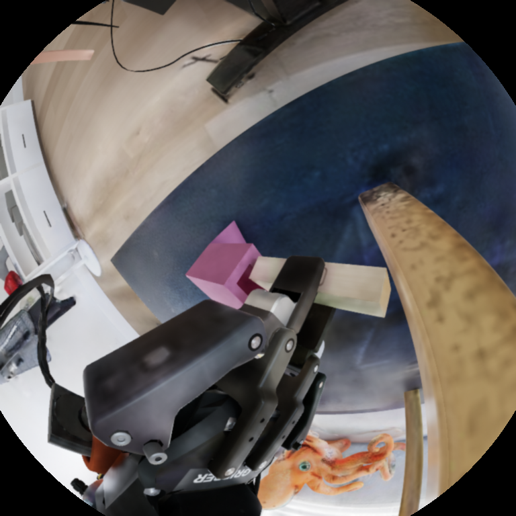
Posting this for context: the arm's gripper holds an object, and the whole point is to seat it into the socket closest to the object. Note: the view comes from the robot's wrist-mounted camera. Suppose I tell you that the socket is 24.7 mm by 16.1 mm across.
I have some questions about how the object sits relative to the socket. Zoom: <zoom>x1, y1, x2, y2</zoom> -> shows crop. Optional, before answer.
<zoom>200, 130, 420, 350</zoom>
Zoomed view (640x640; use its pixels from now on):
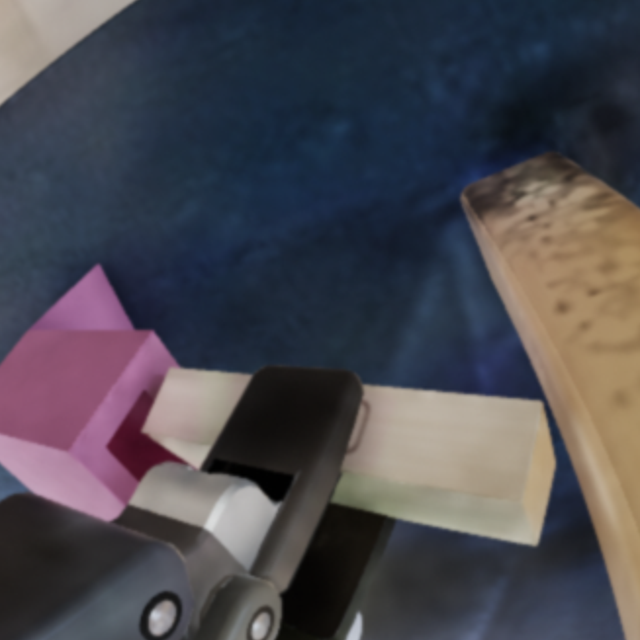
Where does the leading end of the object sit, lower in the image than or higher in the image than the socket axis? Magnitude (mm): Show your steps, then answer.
Leading end at [188, 423], socket at [155, 451]
Gap along the axis ≈ 6.0 mm
Pushed straight in, it lands at [168, 420]
Its miss has a component of 32.7 px toward the top of the picture
Scale that way ≈ 4.4 px/mm
Offset = 32.7 / 4.4 = 7.4 mm
Answer: 7.4 mm higher
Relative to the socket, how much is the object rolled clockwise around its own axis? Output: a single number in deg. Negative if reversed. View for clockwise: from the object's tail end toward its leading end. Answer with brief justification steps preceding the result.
Across its leading end, its midline runs from [174, 454] to [201, 392]
Matched to the socket, that would run from [170, 451] to [205, 396]
So it's rolled about 12° anticlockwise
Answer: -12
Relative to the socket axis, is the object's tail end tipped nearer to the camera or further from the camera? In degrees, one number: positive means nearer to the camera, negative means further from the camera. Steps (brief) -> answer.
If it were straight, the object would be seen about 48° from end-on
It's seen about 47° from end-on
Its tail end leans 48 - 47 = 1° nearer to the camera, so its leading end points further from the camera
Answer: +1
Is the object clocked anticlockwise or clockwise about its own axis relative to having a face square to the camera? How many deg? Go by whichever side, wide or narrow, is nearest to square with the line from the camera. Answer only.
19° clockwise
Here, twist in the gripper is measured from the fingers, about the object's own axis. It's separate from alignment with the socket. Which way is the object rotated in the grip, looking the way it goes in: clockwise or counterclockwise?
counterclockwise
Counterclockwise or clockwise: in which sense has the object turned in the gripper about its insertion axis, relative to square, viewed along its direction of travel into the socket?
Counterclockwise
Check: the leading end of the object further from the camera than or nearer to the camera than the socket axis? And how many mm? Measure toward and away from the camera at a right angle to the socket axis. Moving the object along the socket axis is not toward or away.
2.7 mm further
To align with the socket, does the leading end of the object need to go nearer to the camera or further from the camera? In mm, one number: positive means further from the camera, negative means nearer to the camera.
-2.7
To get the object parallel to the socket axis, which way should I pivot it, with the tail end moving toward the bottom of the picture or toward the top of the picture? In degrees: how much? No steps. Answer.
1° up
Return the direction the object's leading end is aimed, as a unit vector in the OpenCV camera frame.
[-0.69, -0.07, 0.72]
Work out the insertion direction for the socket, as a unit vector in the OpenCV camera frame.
[-0.72, -0.05, 0.70]
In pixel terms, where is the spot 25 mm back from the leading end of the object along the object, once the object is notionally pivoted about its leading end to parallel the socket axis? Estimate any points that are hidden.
[283, 436]
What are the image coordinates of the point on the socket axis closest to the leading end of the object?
[174, 455]
